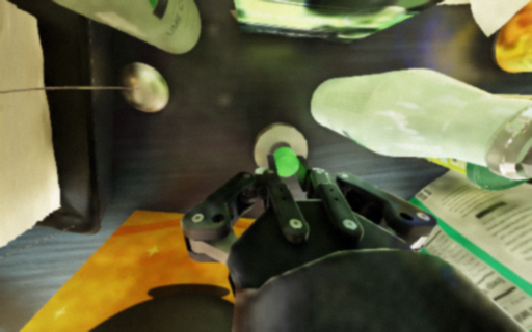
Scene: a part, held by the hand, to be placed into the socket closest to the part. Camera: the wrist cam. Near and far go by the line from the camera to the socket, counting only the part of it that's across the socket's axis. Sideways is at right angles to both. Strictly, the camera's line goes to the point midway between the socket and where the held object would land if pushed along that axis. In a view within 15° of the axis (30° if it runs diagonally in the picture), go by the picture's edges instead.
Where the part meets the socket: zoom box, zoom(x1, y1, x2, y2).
zoom(220, 80, 330, 190)
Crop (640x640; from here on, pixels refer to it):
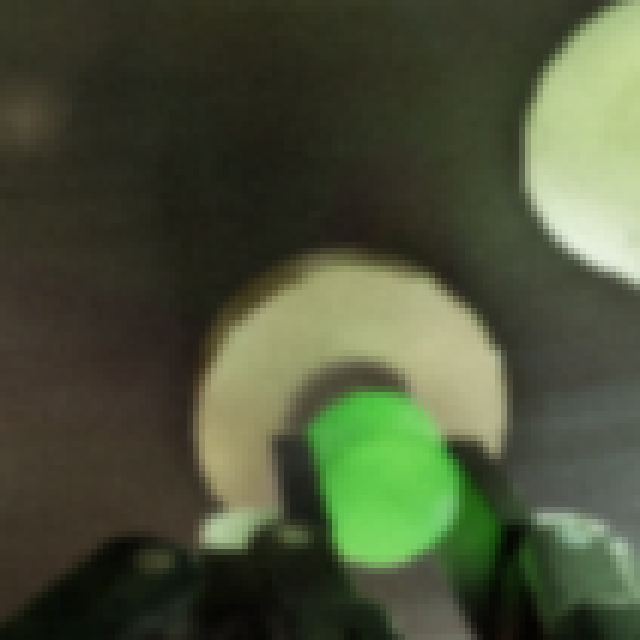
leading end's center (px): [368, 455]
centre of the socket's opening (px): [352, 425]
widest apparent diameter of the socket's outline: 140 px
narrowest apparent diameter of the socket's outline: 127 px
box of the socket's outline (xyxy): [283, 358, 420, 489]
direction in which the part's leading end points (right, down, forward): [-0.08, -0.47, 0.88]
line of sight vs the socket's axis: 23 degrees
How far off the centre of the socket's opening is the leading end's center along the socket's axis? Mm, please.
Hard to tell at this size: roughly 8 to 28 mm. A closer look would settle it.
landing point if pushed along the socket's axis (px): [356, 432]
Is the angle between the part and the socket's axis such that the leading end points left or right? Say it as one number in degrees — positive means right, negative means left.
2
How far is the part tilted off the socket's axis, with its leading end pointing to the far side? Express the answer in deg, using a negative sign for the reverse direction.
-2
